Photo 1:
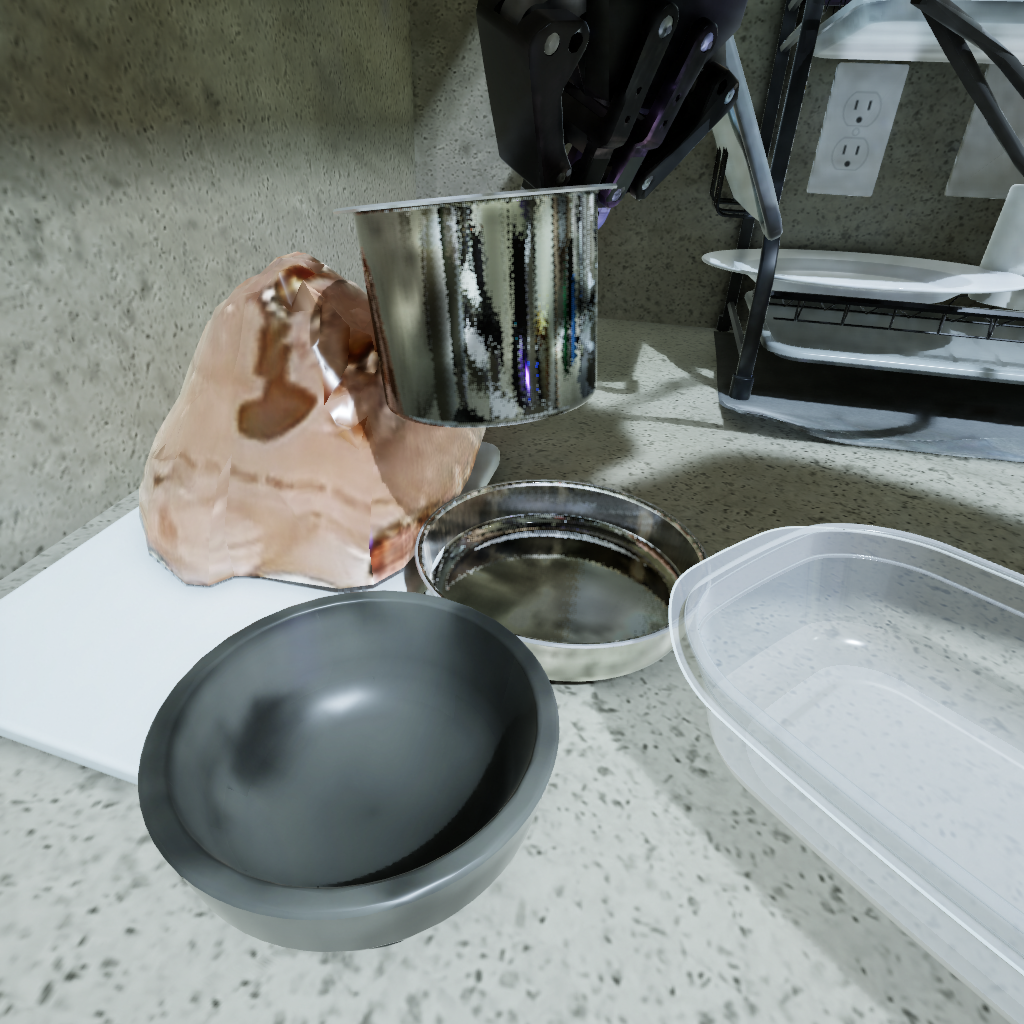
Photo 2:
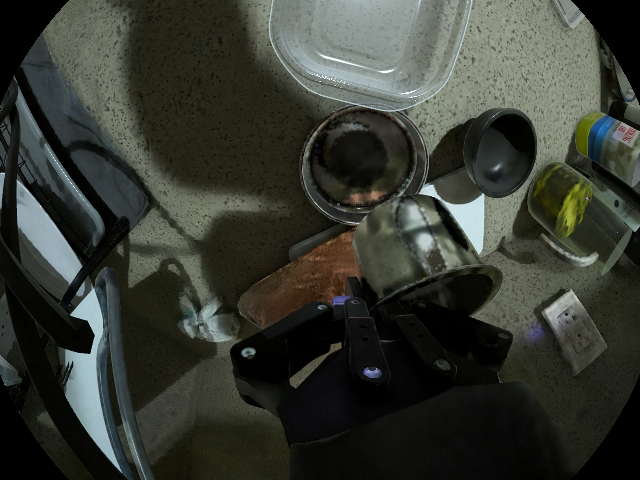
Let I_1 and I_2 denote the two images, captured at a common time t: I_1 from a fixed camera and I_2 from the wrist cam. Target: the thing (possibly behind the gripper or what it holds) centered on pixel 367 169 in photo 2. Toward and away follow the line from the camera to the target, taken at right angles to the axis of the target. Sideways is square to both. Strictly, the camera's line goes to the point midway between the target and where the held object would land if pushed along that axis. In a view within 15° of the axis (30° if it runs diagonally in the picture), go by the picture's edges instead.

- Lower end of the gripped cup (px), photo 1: (492, 397)
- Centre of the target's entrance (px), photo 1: (562, 547)
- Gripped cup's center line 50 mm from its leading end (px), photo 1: (482, 269)
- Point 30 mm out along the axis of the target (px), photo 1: (567, 490)
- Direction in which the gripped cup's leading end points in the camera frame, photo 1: [0.06, 0.90, 0.43]
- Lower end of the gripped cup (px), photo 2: (403, 234)
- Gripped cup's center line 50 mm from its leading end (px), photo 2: (422, 284)
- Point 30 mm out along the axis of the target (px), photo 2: (375, 182)
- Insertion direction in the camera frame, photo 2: [-0.05, -0.61, 0.79]
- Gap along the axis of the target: 69.4 mm
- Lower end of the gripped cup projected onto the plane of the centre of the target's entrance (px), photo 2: (381, 196)
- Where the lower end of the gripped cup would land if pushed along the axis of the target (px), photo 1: (488, 537)
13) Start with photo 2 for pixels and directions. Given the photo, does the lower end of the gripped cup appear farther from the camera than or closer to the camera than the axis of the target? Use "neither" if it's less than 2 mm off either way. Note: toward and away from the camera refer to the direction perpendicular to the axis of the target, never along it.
Farther
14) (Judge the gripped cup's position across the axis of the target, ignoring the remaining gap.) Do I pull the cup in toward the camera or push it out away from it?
Pull it in toward the camera, 34.9 mm.
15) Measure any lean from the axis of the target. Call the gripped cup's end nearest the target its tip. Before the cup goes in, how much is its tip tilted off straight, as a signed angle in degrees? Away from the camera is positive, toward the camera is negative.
-7°
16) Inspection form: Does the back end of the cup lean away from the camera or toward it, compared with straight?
The back end leans 7° away from the camera.
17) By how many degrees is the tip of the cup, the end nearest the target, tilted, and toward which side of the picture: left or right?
4° to the right
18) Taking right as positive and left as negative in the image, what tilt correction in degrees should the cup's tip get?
-4°
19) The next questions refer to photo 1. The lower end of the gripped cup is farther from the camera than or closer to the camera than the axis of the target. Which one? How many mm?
Farther, 4.3 mm
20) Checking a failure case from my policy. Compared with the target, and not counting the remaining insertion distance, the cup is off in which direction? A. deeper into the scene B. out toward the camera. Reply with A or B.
A
